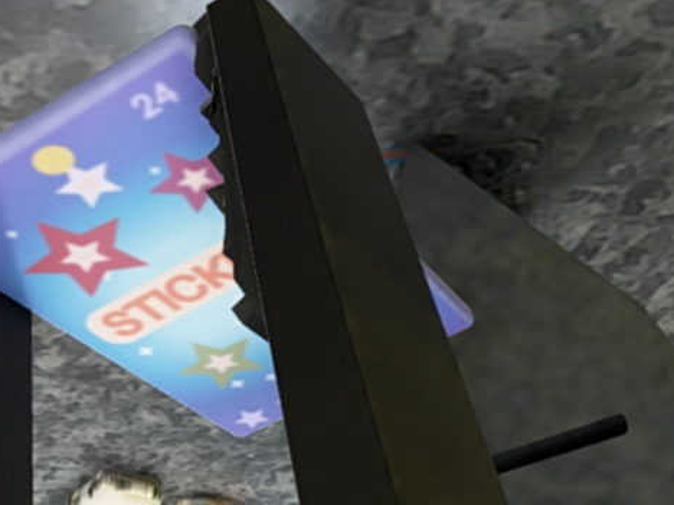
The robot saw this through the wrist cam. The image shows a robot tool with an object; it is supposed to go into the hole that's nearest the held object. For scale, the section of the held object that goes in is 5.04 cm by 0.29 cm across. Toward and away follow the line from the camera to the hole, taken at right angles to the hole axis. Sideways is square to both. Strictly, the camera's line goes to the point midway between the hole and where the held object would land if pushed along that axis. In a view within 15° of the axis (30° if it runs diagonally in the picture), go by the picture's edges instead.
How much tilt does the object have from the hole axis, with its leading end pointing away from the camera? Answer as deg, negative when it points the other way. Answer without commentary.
-1

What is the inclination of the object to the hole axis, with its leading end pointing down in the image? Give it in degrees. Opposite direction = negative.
0

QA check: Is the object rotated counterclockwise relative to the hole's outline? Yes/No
Yes

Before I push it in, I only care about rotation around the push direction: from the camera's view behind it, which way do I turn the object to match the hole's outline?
Clockwise

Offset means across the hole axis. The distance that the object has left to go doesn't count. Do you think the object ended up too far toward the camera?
No

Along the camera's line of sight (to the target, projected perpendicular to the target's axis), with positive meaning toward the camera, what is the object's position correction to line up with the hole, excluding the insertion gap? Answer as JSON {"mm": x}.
{"mm": 15.2}

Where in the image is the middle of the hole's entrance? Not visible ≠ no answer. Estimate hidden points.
(489, 467)

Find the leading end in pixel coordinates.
(353, 379)

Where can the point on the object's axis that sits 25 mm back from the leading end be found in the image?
(275, 319)

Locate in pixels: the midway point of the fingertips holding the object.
(103, 175)

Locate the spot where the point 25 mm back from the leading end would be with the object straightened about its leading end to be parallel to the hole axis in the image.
(277, 319)

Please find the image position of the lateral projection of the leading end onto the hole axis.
(423, 412)

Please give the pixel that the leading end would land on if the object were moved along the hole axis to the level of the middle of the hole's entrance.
(421, 433)
